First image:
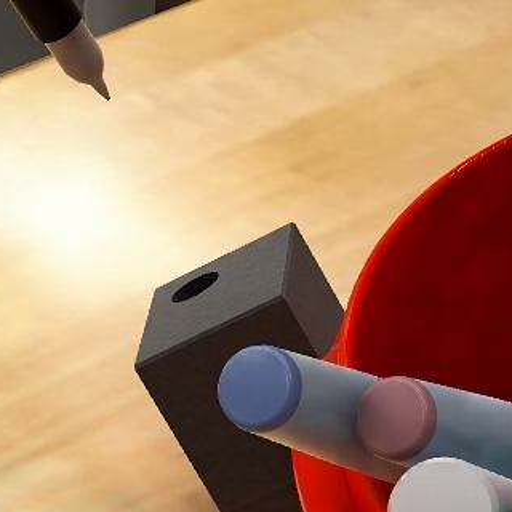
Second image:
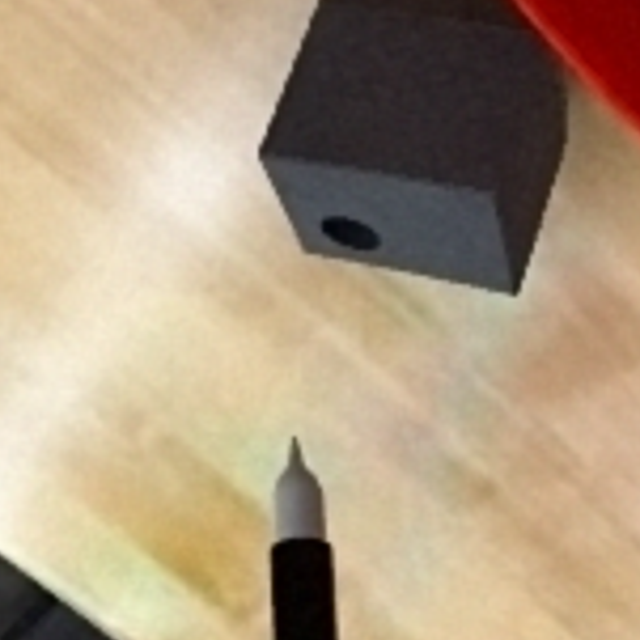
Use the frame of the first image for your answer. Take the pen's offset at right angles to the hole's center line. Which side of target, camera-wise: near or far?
Near.
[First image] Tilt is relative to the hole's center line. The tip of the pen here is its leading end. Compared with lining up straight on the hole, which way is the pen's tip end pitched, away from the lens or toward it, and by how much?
Away from the lens, 22°
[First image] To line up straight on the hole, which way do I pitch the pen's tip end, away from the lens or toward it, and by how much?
Toward the lens, 22°
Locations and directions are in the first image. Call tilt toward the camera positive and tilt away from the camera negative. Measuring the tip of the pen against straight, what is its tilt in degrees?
-22°
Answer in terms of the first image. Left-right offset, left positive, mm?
-3 mm
